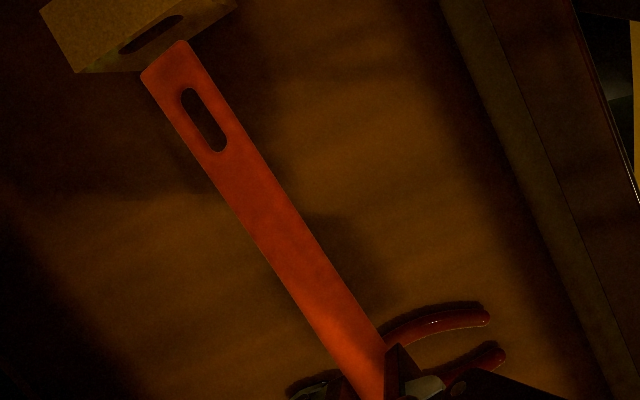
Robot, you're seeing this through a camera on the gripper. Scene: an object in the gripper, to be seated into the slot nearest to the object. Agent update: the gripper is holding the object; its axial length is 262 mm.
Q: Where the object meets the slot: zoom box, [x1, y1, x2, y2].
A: [40, 0, 350, 310]
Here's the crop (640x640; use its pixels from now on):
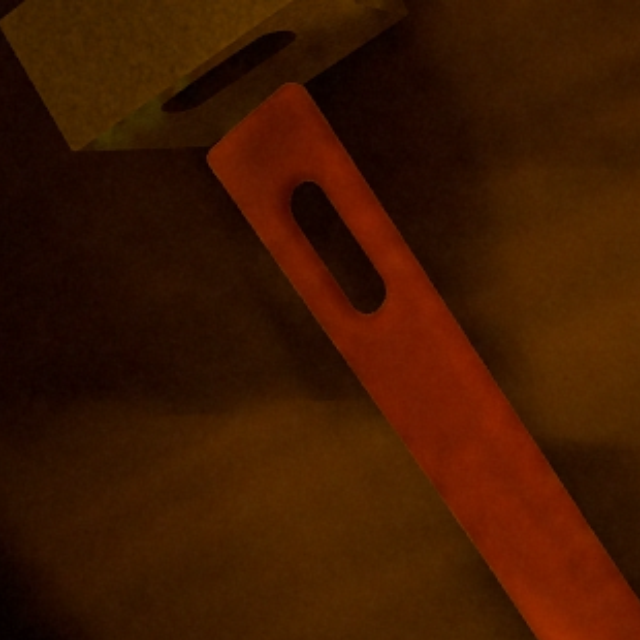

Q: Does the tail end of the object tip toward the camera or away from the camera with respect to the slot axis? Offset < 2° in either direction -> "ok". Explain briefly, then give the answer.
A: If it were straight, the object would be seen about 76° from end-on
It's seen about 69° from end-on
Its tail end leans 76 - 69 = 7° toward the camera, so its leading end points away from the camera
Final answer: Toward

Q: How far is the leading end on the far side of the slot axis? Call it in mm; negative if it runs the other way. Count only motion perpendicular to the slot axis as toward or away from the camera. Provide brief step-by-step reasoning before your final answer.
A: Leading end at [249, 116], slot at [227, 72]
Gap along the axis ≈ 10.3 mm
Pushed straight in, it lands at [219, 63]
Its miss has a component of 12.3 px toward the camera
Scale that way ≈ 1.73 px/mm
Offset = 12.3 / 1.73 = 7.1 mm
Final answer: -7.1

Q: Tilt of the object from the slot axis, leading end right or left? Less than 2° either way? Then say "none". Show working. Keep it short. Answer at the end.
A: Leading end at [249, 116]
50 mm back along its center line: [407, 355]
If it were straight, that would be at [390, 368]
The difference has a component of 21.1 px right
At about 5.69 px/mm, that's 21.1 / 5.69 = 3.7 mm
Its tail end leans asin(3.7 / 50) = 4° that way, so its leading end points left
Final answer: Left

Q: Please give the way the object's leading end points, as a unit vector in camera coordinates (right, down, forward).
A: [-0.55, -0.83, 0.01]

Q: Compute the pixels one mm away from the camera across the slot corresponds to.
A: 1.7

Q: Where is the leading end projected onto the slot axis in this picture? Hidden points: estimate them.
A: [256, 124]
